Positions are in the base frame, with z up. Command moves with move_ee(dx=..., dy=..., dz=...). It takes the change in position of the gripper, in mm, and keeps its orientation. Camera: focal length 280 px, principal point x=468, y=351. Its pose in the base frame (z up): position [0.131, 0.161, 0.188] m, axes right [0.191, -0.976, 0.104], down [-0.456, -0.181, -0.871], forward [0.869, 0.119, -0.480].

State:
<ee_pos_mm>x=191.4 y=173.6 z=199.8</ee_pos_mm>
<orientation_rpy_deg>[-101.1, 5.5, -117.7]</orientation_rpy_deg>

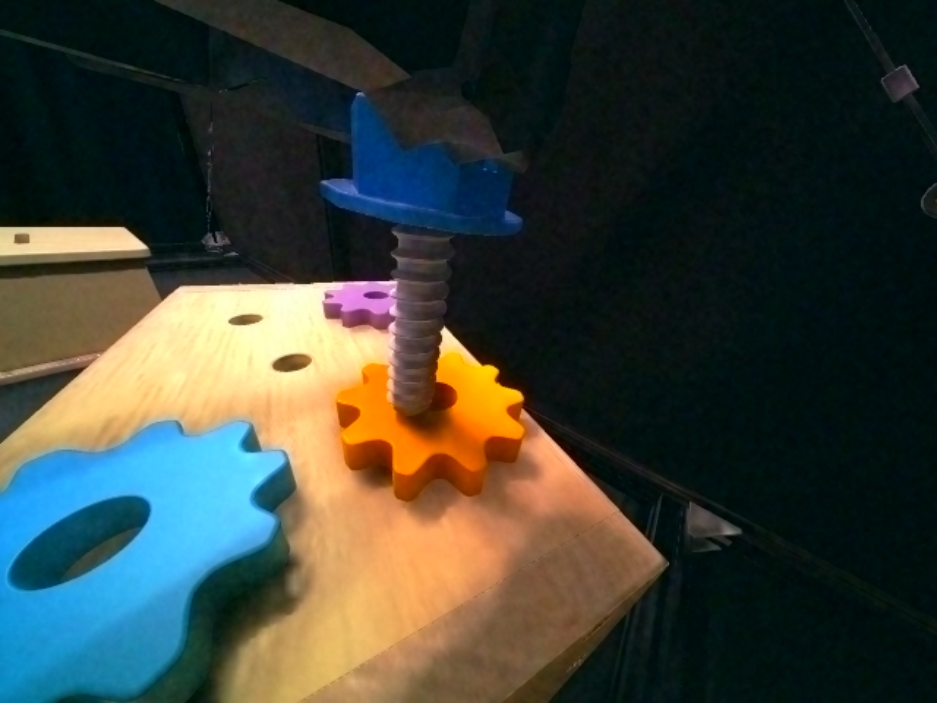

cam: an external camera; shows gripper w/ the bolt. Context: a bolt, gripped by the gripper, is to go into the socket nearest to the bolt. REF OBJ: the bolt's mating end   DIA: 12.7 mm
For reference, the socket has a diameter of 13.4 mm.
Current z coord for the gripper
199.8 mm
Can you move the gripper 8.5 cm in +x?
move_ee(dx=85.0, dy=0.0, dz=0.0)
